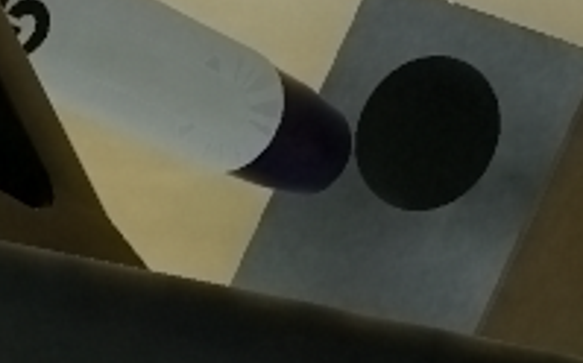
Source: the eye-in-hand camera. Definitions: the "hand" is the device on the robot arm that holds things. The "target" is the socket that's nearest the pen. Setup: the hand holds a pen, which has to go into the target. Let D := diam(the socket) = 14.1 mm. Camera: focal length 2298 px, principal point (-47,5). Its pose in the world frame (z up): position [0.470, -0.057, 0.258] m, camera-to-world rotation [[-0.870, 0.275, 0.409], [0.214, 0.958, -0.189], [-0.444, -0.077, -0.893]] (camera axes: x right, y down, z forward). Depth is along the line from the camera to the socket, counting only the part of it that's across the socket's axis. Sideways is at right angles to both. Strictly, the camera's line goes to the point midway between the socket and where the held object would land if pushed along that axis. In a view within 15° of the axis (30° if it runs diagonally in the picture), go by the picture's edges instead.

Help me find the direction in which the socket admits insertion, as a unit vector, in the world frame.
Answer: [-0.16, 0.30, -0.94]
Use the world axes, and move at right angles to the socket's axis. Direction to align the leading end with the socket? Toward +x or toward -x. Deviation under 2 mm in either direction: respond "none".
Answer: -x
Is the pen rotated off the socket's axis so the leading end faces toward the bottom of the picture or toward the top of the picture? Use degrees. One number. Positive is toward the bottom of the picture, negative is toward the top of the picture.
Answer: -1
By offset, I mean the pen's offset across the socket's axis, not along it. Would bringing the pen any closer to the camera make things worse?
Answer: No
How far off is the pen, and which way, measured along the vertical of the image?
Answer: 6 mm toward the bottom
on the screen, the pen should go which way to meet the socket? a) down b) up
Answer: b
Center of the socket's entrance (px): (426,132)
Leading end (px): (322,154)
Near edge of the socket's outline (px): (488,166)
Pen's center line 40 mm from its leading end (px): (35,14)
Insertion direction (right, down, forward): [0.62, 0.32, 0.71]
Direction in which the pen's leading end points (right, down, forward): [0.63, 0.30, 0.71]
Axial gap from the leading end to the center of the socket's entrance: 9 mm
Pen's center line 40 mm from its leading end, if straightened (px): (40,4)
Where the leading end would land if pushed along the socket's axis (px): (376,183)
